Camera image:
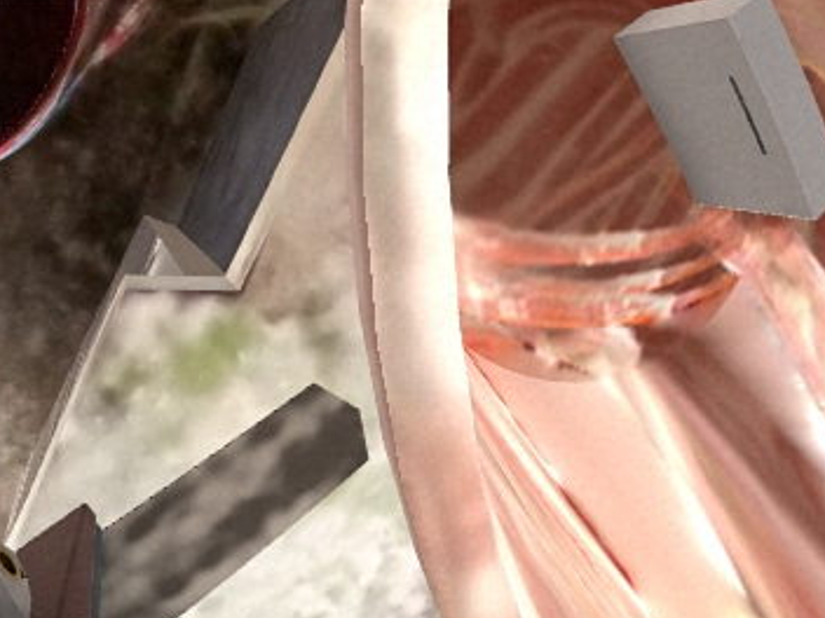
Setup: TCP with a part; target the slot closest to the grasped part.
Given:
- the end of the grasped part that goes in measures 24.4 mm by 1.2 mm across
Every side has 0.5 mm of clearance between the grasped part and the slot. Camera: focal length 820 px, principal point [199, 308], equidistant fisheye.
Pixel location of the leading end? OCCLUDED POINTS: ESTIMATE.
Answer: [358, 408]

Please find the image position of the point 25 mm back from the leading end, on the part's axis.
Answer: [274, 474]

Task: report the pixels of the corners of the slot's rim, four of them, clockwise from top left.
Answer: [727, 76], [732, 76], [767, 155], [762, 154]

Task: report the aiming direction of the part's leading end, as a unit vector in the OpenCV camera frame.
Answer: [0.79, -0.60, 0.07]

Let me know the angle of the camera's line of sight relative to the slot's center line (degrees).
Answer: 52

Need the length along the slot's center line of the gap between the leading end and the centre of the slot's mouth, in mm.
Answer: 137.0

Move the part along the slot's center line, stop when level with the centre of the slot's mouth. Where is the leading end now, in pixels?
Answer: [737, 97]

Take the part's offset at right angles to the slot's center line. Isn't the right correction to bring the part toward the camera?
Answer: No

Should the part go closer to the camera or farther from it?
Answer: Farther

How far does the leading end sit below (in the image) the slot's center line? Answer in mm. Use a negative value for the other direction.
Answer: -5.8

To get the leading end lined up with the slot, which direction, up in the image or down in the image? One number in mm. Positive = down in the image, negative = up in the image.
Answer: 5.8

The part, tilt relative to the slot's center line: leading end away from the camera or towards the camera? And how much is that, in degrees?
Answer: 5° away

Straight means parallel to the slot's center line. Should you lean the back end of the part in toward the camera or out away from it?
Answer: away

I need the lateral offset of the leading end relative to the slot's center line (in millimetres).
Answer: 6.1
